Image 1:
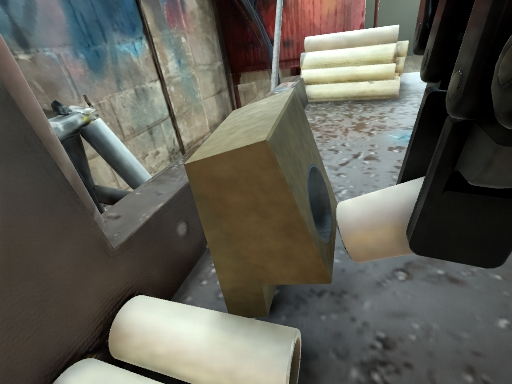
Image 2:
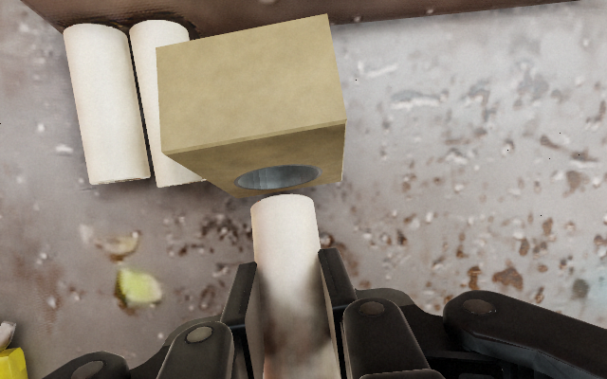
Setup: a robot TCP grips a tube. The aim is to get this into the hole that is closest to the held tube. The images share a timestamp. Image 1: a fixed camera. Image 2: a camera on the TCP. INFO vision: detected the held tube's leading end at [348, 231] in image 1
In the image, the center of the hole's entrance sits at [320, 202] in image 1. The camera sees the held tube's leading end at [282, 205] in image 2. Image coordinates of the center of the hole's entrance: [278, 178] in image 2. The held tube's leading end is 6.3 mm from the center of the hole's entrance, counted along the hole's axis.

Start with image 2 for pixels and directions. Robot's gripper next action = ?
Swing the tube's rear end 9 degrees away from the camera, pivoting on its leading end. Move the tube 14 mm towards the camera. Then guide it straight in.
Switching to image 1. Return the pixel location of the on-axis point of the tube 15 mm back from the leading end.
[393, 221]
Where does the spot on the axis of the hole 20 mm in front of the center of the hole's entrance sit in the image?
[382, 192]
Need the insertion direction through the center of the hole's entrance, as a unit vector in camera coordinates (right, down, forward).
[-0.87, 0.18, 0.47]
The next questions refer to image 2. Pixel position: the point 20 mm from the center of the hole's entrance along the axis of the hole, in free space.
[287, 241]
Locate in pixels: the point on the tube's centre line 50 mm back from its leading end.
[300, 363]
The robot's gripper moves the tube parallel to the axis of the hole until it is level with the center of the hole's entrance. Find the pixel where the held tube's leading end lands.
[279, 188]
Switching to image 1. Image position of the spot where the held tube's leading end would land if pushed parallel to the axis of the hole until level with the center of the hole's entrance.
[331, 233]
